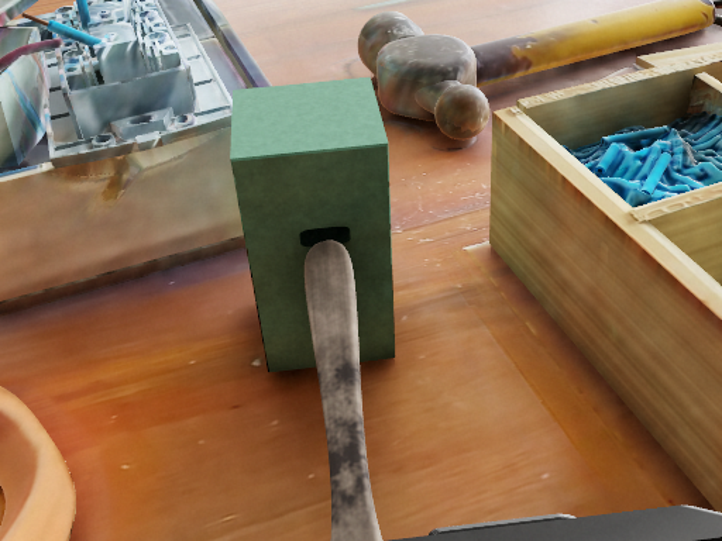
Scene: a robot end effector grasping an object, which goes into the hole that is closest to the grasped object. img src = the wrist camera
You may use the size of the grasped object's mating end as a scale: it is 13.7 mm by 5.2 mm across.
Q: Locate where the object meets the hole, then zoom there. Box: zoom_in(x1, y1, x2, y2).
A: zoom_in(160, 200, 380, 420)
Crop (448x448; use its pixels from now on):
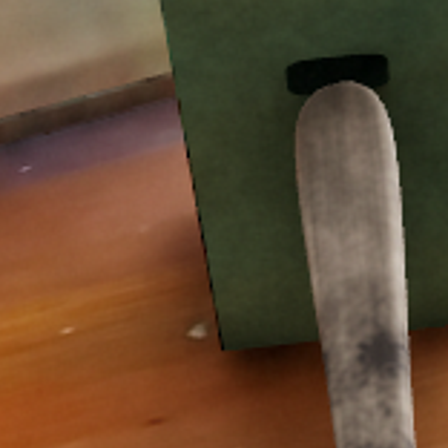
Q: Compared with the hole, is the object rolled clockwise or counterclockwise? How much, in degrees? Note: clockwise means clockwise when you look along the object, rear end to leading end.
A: counterclockwise, 10 degrees
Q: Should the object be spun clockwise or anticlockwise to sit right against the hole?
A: clockwise
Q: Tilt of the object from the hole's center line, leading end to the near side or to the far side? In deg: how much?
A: near side, 8 degrees
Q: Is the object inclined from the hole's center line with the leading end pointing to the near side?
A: yes
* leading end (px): [338, 91]
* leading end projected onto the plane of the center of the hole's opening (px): [336, 74]
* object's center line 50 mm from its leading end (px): [368, 381]
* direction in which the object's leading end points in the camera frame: [-0.10, -0.73, 0.68]
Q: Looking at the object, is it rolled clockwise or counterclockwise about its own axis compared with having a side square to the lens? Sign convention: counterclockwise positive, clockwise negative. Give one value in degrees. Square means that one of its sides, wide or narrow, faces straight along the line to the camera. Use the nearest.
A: 10
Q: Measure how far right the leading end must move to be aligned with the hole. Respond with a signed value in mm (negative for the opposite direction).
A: 0
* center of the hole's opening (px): [337, 74]
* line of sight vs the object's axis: 45 degrees
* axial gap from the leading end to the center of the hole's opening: 4 mm
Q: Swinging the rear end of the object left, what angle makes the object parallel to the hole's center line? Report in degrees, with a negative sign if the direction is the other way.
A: -1
